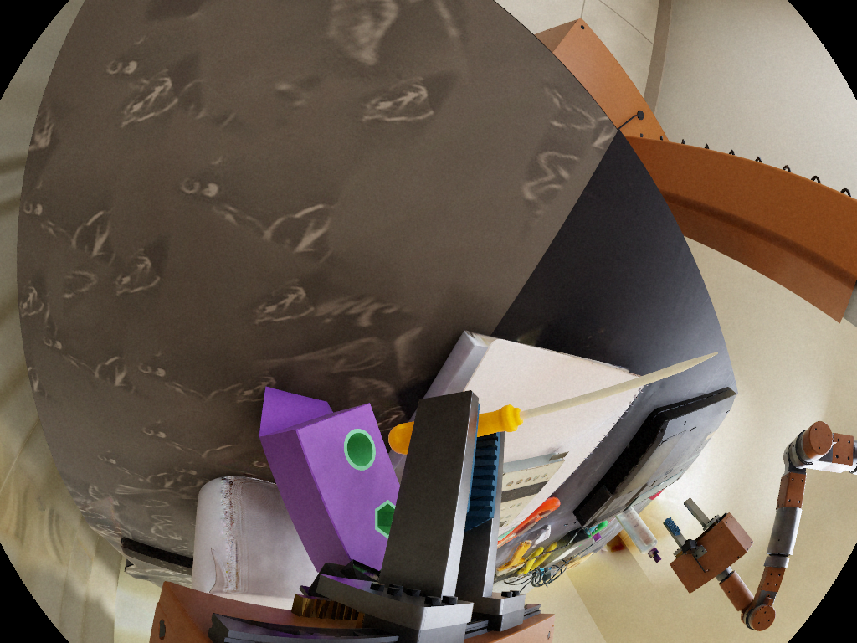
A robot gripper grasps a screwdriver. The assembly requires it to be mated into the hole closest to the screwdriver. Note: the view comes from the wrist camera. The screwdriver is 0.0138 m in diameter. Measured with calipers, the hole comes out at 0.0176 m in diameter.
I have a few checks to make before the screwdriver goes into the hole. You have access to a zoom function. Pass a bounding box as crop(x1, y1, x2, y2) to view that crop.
crop(300, 390, 420, 510)
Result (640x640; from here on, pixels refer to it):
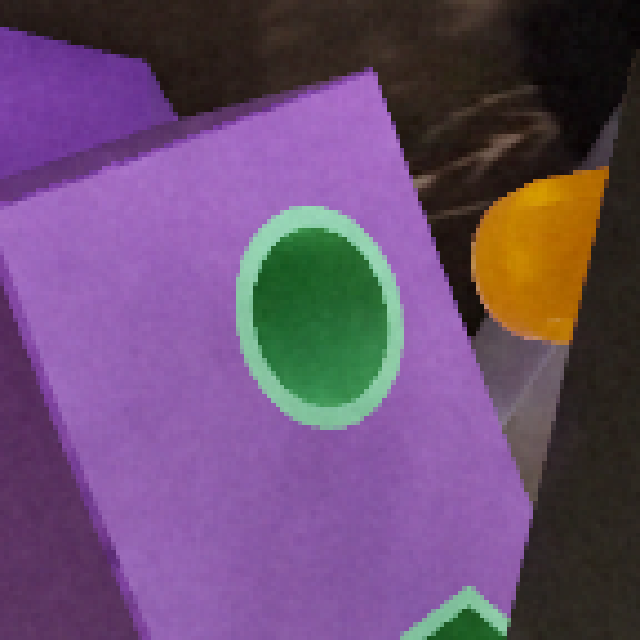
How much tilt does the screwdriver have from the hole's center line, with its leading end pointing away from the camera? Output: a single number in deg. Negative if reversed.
-3
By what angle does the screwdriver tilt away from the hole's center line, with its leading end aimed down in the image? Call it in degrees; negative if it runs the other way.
-1
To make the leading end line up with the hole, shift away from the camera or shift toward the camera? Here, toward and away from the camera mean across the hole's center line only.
Away
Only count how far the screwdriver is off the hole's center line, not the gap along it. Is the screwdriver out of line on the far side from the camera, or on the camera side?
On the camera side, 4.1 mm.
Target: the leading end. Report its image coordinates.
(500, 270)
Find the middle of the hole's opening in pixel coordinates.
(322, 316)
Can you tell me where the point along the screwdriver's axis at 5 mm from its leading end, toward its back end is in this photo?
(547, 262)
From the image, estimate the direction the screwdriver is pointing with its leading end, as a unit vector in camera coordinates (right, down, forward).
[-0.83, 0.32, 0.46]
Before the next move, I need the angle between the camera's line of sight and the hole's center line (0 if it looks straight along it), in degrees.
43°
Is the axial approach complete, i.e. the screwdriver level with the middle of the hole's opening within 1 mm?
No
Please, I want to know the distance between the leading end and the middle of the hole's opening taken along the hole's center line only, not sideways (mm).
27.0 mm
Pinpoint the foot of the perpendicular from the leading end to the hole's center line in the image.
(534, 284)
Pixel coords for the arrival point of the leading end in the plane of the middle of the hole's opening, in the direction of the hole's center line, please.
(288, 303)
